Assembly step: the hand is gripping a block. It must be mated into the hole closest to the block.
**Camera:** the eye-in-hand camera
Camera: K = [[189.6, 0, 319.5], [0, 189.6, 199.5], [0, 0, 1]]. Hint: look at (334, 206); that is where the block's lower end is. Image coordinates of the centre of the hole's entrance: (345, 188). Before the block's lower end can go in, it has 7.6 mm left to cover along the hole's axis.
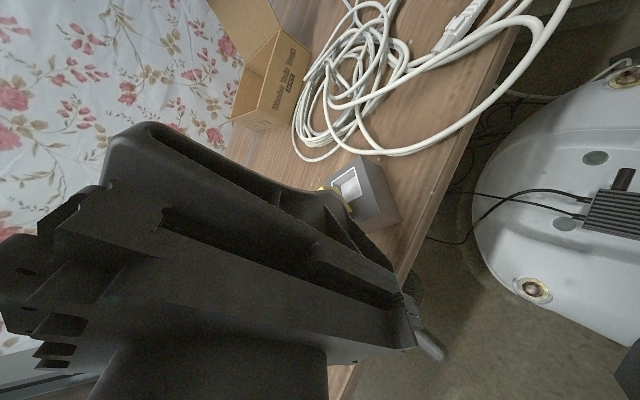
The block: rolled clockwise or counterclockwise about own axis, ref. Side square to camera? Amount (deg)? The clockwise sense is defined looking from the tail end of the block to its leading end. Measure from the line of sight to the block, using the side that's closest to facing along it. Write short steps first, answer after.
Across its leading end, its midline runs from (326, 195) to (341, 219)
Square to the camera, that would run from (332, 192) to (335, 221)
So it's rolled about 27° counterclockwise
So: 27° counterclockwise

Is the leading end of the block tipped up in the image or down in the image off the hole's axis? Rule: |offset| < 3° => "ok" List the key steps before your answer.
Leading end at (334, 206)
10 mm back along its center line: (328, 207)
If it were straight, that would be at (325, 204)
The difference has a component of 1.9 px down in the image
At about 1.21 px/mm, that's 1.9 / 1.21 = 1.6 mm
Its tail end leans asin(1.6 / 10) = 9° that way, so its leading end points up in the image
So: Up

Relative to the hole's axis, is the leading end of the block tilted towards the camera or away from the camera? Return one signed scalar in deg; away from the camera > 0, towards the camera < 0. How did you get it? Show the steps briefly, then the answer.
Leading end at (334, 206)
10 mm back along its center line: (328, 207)
If it were straight, that would be at (325, 204)
The difference has a component of 2.7 px towards the camera
At about 0.83 px/mm, that's 2.7 / 0.83 = 3.3 mm
Its tail end leans asin(3.3 / 10) = 19° that way, so its leading end points away from the camera
So: 19

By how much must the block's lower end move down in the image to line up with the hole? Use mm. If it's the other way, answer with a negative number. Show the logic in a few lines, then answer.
Leading end at (334, 206), hole at (345, 188)
Gap along the axis ≈ 7.6 mm
Pushed straight in, it lands at (339, 208)
Its miss has a component of 21.2 px down in the image
Scale that way ≈ 1.12 px/mm
Offset = 21.2 / 1.12 = 18.9 mm
So: -18.9

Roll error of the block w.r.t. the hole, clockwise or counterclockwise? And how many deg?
9° counterclockwise

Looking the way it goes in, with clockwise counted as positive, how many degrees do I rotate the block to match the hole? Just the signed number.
+9

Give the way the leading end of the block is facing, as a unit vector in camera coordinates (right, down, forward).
[0.53, -0.03, 0.85]

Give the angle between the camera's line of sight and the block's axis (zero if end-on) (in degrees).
28
